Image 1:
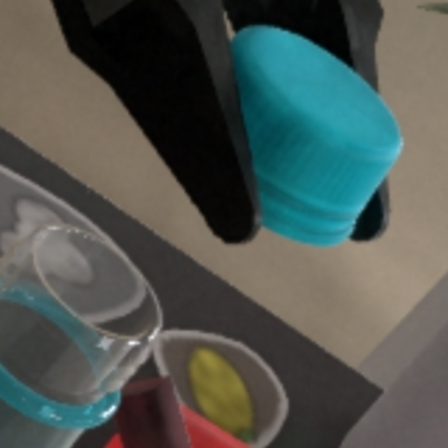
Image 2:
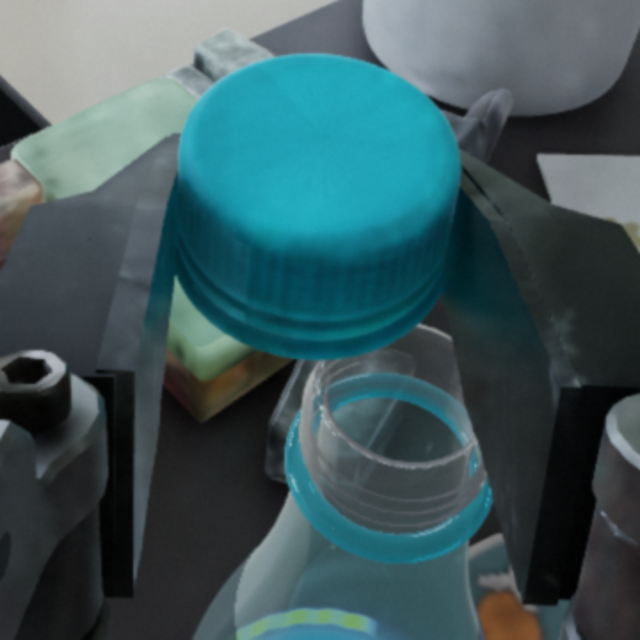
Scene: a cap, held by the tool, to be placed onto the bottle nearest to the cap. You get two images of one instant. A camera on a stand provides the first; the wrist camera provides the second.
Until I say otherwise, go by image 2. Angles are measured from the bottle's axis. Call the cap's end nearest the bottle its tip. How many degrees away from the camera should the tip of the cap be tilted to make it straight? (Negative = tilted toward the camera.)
-5°

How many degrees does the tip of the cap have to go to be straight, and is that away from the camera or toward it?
5°, toward the camera

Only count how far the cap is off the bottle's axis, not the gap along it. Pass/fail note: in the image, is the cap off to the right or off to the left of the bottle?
Off to the left

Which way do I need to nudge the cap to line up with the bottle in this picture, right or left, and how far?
Right, 14.4 mm
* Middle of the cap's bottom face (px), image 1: [259, 174]
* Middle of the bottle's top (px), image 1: [95, 283]
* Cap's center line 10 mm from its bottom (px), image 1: [296, 124]
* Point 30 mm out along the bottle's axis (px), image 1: [212, 144]
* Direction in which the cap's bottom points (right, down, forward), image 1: [-0.56, 0.71, 0.42]
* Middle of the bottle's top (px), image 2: [405, 392]
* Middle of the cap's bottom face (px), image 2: [309, 243]
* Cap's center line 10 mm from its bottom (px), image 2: [316, 185]
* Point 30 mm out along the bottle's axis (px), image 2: [440, 229]
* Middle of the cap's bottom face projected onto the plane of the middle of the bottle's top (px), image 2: [294, 380]
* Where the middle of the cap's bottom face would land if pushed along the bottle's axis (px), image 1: [161, 288]
